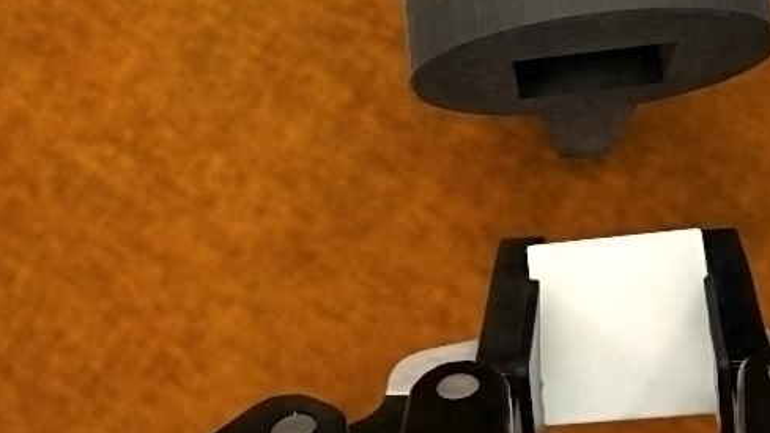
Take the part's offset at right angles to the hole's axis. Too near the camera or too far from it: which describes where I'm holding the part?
Too near the camera.
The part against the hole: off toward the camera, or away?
toward the camera
